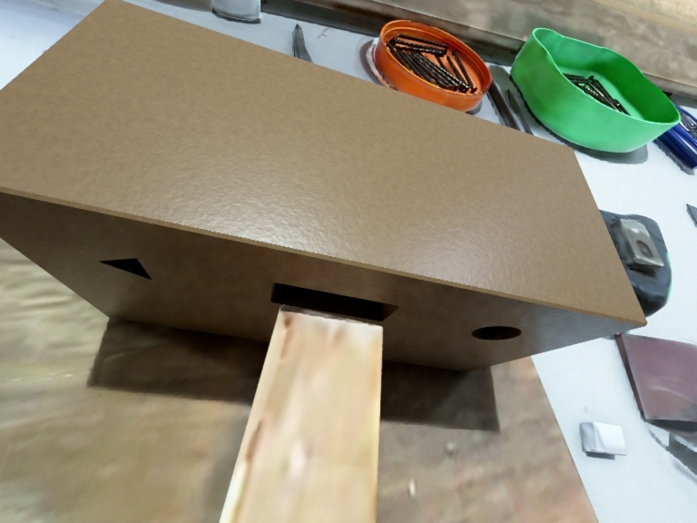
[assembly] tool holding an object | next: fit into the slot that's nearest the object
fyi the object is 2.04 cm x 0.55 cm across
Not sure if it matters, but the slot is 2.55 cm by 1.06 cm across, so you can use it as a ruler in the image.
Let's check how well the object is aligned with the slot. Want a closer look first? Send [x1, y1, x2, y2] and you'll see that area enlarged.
[210, 243, 490, 523]
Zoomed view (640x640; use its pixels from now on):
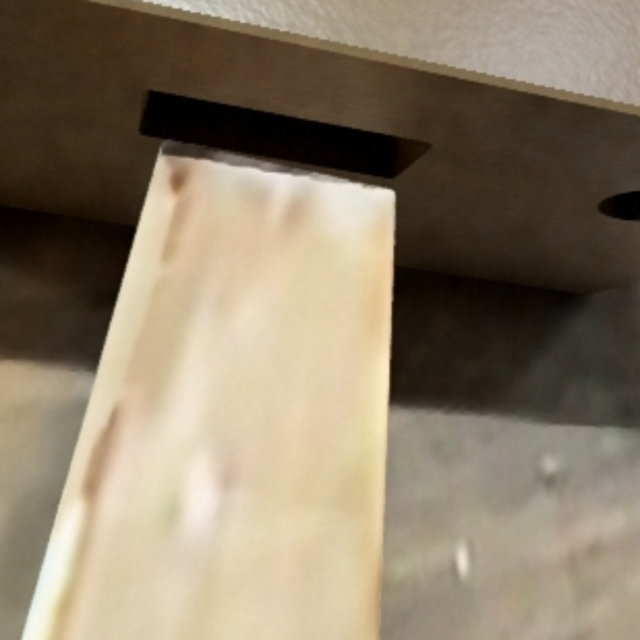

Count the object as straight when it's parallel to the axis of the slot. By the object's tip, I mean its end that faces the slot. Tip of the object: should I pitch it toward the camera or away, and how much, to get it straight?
Toward, 8°

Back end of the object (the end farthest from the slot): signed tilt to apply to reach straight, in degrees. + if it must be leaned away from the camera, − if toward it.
8°

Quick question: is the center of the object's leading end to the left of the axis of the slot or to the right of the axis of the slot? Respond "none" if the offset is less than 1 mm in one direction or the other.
none

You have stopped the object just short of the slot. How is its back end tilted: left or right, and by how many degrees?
Left, 2°

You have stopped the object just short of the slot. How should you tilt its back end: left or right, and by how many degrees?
Right, 2°

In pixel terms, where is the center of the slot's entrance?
(282, 138)

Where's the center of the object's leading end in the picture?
(276, 176)

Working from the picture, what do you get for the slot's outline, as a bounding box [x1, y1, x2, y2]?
[138, 88, 436, 179]

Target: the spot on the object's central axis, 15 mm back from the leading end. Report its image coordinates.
(247, 360)

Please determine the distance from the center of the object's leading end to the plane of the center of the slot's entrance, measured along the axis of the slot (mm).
3.8

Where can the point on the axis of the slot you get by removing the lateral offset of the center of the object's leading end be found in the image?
(277, 178)

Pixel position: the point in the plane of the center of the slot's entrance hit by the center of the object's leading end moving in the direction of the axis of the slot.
(281, 136)
